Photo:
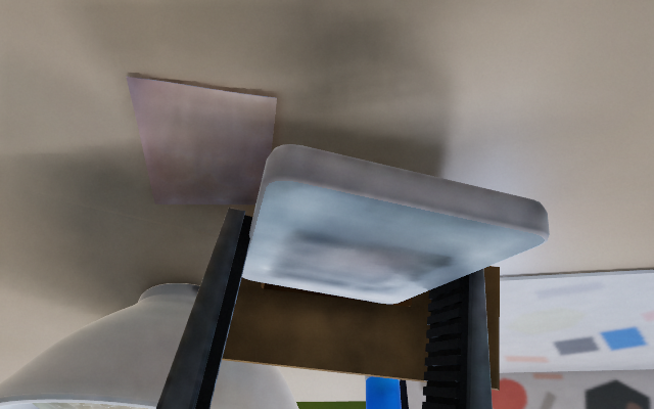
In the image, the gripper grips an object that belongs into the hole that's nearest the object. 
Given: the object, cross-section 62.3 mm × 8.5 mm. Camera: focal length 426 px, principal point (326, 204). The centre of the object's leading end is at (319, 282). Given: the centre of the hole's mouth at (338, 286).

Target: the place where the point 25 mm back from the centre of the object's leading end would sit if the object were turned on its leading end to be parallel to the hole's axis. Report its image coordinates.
(326, 276)
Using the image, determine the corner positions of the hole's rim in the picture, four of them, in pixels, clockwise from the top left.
(263, 265), (412, 284), (411, 307), (260, 288)
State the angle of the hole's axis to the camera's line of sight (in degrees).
9.1
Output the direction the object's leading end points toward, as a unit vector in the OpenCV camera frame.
[-0.24, 0.36, 0.90]
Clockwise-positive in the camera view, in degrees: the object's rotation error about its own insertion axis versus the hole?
1.8°
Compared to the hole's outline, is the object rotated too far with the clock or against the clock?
with
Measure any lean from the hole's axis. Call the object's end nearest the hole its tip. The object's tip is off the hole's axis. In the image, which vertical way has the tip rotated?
Down
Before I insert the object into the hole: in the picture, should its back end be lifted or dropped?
Dropped
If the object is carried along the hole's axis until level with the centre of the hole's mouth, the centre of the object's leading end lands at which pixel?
(317, 284)
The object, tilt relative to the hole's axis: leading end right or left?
Left
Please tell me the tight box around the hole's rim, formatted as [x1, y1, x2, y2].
[260, 265, 412, 307]
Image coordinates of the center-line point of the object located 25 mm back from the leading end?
(336, 268)
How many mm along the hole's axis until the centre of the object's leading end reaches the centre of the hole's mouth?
Hard to tell from nearly end-on: roughly 6 to 25 mm. A look from the side would help.
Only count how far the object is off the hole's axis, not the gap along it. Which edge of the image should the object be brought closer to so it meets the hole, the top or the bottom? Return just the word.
bottom
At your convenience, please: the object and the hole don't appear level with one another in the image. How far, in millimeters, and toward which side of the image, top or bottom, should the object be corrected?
Toward the bottom, 1 mm
